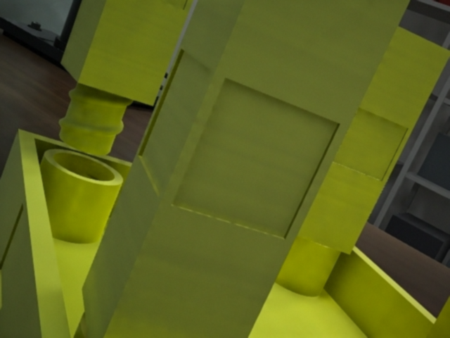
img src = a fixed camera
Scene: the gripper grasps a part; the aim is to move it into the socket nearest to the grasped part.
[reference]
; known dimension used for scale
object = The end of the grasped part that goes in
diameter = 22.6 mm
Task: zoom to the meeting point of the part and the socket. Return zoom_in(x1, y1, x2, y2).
zoom_in(0, 0, 270, 270)
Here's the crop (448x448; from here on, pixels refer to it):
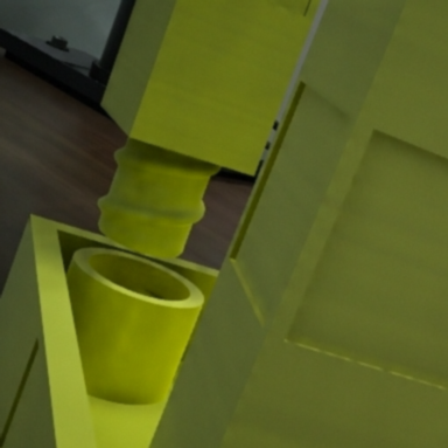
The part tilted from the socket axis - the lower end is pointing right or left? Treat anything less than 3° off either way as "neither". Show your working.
Lower end at (140, 240)
50 mm back along its center line: (213, 37)
If it were straight, that would be at (216, 39)
The difference has a component of 3.8 px left
At about 4.57 px/mm, that's 3.8 / 4.57 = 0.8 mm
Its top leans asin(0.8 / 50) = 1° that way, so its lower end points right
Answer: neither
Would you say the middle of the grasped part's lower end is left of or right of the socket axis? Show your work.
Lower end at (140, 240), socket at (140, 277)
Gap along the axis ≈ 7.8 mm
Pushed straight in, it lands at (128, 270)
Its miss has a component of 13.2 px left
Scale that way ≈ 4.33 px/mm
Offset = 13.2 / 4.33 = 3.0 mm
Answer: Left
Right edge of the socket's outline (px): (190, 295)
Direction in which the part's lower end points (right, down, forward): [-0.38, 0.90, 0.21]
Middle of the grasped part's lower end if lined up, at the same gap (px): (151, 247)
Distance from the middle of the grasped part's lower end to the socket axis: 3.6 mm
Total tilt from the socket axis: 1°
